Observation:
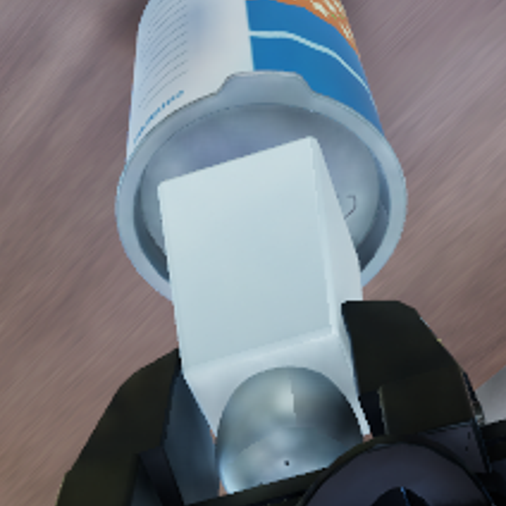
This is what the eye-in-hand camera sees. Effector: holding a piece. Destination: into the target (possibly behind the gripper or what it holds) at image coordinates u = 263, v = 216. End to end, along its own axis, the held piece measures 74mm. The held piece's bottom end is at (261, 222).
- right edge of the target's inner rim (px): (390, 205)
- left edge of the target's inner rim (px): (134, 227)
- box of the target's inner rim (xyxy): [134, 105, 389, 312]
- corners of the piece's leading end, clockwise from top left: (155, 180), (314, 131), (359, 261), (213, 304)
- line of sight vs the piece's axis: 37 degrees
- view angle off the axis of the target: 36 degrees
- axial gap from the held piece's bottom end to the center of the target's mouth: 10.3 mm
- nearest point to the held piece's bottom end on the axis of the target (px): (265, 243)
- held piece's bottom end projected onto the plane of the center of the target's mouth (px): (259, 195)
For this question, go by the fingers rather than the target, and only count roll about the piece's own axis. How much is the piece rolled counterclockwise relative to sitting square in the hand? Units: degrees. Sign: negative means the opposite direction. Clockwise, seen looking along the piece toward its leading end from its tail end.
0
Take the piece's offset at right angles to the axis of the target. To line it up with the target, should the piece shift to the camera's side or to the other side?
the other side
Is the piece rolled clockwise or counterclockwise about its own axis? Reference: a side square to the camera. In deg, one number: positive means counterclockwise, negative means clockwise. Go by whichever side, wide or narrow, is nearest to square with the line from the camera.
12
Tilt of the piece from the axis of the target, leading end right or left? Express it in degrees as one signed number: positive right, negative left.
-1
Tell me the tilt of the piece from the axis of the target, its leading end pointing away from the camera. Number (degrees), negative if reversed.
0
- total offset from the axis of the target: 5.9 mm
